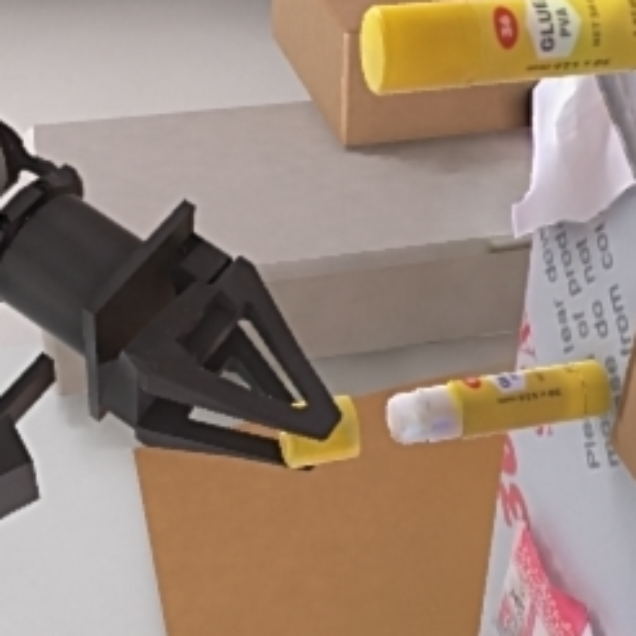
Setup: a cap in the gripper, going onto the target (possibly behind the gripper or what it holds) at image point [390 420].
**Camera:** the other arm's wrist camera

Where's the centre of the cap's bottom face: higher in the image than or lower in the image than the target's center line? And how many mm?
0.6 mm higher
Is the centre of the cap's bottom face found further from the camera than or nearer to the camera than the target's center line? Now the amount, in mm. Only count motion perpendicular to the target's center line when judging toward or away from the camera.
Hard to tell from this view: probably between 13.0 mm nearer and 4.0 mm further. A closer look or another angle would help.
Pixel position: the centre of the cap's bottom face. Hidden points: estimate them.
x=351, y=425
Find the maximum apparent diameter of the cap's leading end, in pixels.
62
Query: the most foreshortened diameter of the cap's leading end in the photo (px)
14
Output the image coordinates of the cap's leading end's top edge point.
x=345, y=395
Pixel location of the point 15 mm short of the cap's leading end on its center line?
x=316, y=431
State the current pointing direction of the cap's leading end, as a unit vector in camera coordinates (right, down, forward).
[0.97, -0.12, 0.23]
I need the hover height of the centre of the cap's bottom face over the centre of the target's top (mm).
16.8
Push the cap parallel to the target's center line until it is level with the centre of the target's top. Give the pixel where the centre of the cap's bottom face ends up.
x=389, y=419
